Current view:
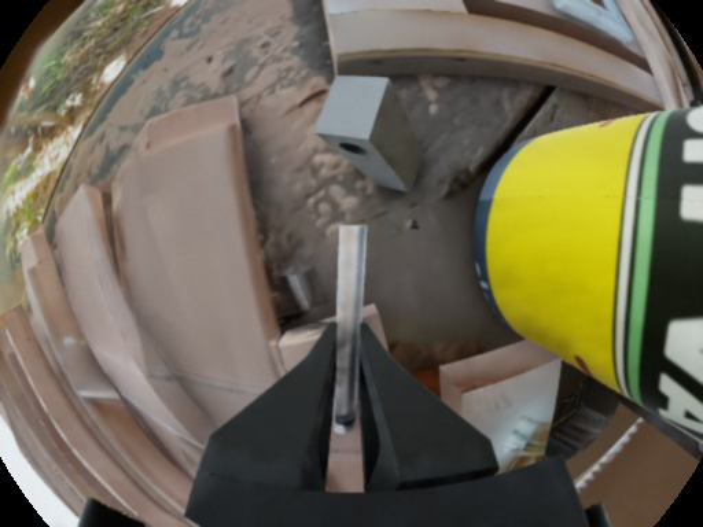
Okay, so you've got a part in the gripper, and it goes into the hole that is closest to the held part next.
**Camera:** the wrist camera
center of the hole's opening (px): (353, 148)
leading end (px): (353, 224)
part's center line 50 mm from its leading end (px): (348, 346)
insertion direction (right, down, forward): [0.29, -0.95, -0.12]
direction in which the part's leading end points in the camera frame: [0.04, -0.99, -0.11]
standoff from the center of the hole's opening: 29 mm
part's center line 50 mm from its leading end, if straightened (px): (318, 340)
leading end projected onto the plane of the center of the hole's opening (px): (374, 155)
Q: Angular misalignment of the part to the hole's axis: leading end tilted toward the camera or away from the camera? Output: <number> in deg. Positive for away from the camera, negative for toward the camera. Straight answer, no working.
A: +1
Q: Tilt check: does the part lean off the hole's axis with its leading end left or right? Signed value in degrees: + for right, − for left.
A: -15
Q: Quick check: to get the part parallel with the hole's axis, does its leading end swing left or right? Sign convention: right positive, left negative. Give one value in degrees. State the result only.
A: +15
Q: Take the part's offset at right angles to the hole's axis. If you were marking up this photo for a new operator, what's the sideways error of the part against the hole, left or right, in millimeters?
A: Right, 9 mm
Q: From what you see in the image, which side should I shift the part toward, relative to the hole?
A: The left
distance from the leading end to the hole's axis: 9 mm
